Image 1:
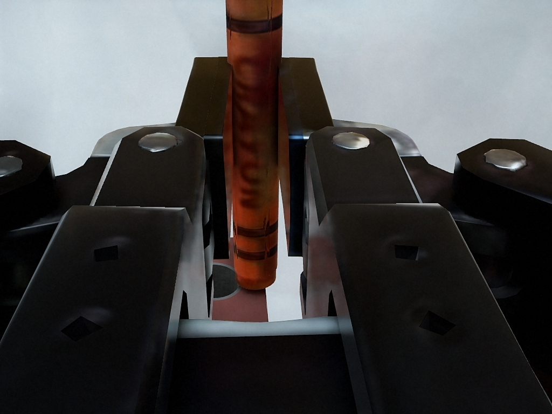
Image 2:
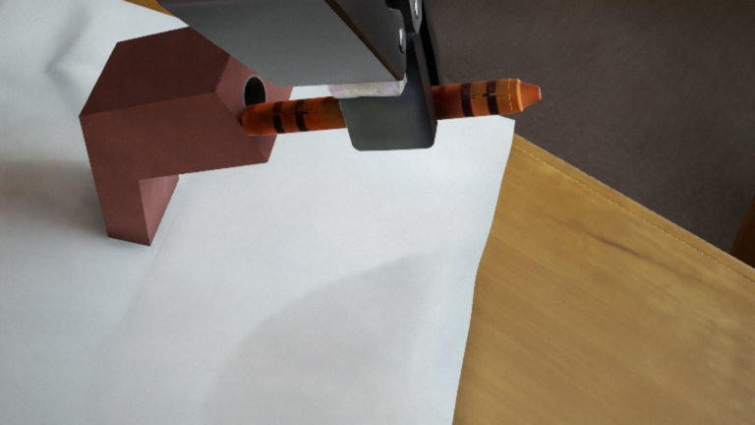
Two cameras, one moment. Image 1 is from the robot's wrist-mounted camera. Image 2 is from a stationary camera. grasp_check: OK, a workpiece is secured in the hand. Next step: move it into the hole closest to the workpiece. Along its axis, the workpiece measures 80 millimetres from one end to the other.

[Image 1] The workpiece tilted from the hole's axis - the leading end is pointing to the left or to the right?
Right
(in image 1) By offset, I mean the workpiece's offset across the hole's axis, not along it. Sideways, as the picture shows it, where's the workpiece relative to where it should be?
Too far right
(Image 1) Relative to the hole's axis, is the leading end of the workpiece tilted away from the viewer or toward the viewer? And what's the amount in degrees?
7 degrees toward
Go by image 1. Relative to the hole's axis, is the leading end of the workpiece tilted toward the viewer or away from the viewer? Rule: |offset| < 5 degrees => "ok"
Toward
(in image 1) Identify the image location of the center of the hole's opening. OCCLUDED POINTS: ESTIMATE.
[213, 280]
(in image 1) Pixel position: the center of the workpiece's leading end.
[255, 279]
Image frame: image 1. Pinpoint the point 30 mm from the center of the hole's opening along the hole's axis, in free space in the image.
[215, 185]
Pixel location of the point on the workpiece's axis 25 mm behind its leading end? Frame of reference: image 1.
[255, 192]
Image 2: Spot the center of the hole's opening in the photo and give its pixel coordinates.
[255, 96]
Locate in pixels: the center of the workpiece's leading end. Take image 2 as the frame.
[247, 120]
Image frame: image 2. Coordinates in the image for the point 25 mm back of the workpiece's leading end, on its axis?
[332, 112]
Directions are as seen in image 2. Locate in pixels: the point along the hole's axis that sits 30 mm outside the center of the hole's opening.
[348, 80]
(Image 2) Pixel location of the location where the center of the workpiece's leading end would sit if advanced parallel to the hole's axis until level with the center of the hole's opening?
[244, 121]
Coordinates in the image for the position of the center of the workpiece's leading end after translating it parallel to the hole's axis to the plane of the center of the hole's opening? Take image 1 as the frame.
[255, 282]
